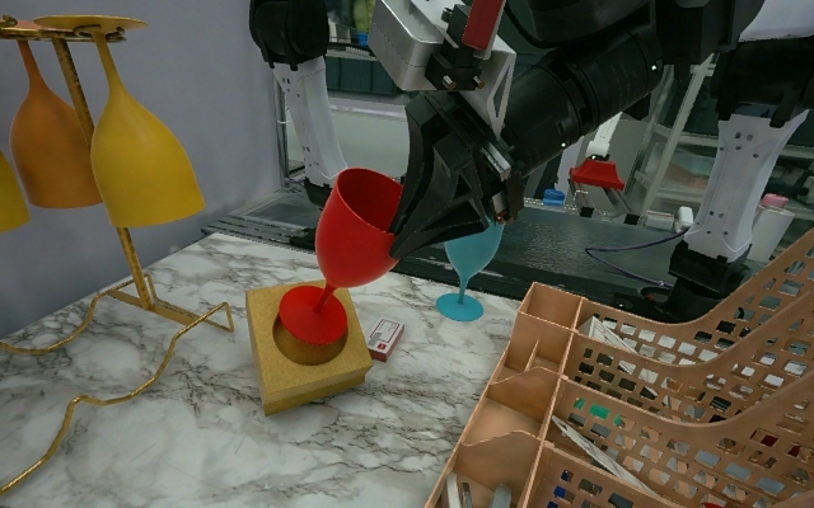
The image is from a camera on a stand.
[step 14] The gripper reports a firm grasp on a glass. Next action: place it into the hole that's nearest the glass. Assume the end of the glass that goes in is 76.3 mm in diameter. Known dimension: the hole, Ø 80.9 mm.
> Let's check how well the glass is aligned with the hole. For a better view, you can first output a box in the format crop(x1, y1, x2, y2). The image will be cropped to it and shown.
crop(180, 120, 480, 420)
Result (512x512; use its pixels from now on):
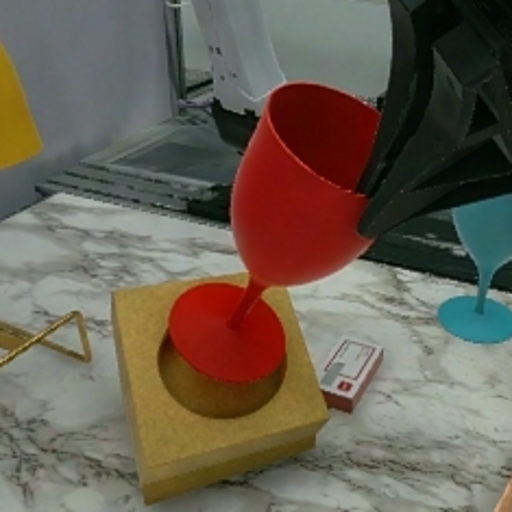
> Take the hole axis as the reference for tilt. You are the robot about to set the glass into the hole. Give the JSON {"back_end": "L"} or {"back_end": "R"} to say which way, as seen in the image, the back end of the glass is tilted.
{"back_end": "R"}
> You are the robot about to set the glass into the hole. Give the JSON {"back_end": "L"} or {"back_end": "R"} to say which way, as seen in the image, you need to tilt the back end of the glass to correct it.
{"back_end": "L"}
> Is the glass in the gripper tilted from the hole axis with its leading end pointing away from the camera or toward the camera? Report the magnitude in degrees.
Toward, 12.4 degrees
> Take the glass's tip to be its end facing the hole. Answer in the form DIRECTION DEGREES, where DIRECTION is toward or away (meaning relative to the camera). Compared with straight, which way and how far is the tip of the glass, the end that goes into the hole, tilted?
toward 12.4
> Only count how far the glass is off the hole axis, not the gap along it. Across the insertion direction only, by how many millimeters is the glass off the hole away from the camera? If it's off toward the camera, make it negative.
+12.6 mm
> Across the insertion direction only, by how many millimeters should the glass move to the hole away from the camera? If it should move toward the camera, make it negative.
-12.6 mm
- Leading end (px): (228, 330)
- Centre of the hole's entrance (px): (224, 357)
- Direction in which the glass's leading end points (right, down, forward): [-0.49, 0.66, 0.57]
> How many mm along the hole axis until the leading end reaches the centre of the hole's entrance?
Can't tell exactly at this size: about 0 to 36 mm. A closer look would help.
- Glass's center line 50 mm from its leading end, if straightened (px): (244, 293)
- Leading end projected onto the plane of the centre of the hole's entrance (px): (225, 338)
